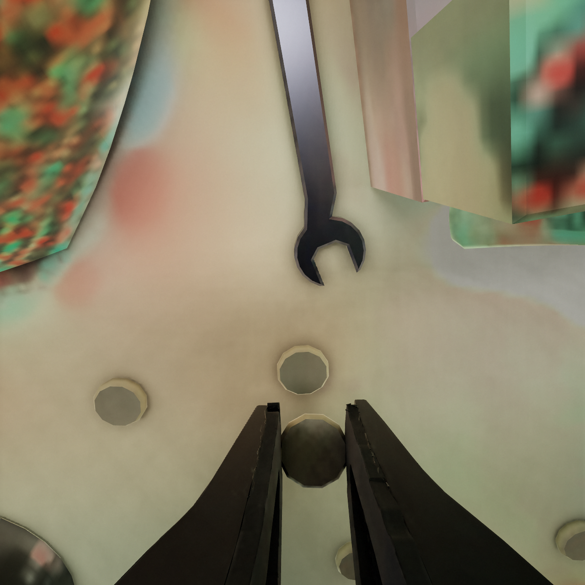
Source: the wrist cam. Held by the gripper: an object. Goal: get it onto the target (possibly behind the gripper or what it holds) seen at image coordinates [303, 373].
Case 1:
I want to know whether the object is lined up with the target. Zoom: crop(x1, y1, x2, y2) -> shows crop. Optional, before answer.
crop(220, 300, 410, 490)
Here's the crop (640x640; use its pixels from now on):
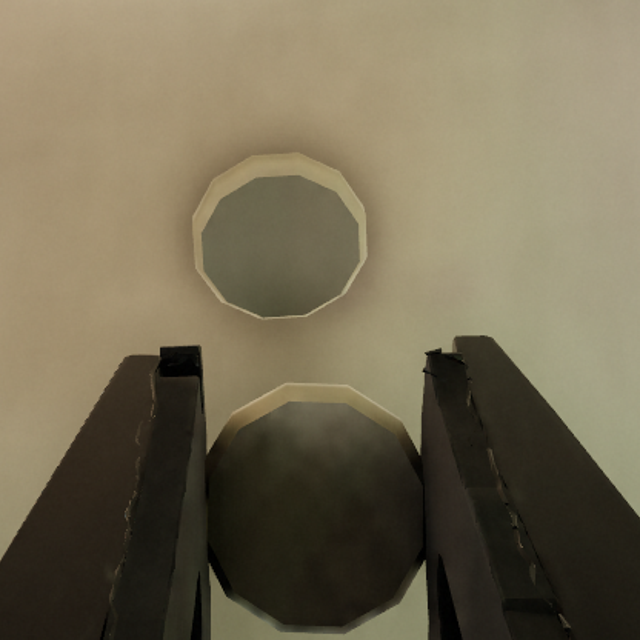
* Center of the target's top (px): [281, 247]
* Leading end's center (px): [313, 497]
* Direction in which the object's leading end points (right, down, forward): [0.02, 0.13, 0.99]
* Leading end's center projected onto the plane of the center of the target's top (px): [286, 266]
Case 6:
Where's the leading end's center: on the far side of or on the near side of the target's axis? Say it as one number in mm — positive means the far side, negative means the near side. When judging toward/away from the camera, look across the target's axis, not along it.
2
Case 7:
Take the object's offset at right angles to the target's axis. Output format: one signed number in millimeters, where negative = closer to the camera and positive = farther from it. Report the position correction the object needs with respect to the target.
-2
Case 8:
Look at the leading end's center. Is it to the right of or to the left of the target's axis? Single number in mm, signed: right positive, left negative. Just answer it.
0
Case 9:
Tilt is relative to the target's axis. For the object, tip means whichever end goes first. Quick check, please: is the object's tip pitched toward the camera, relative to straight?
No
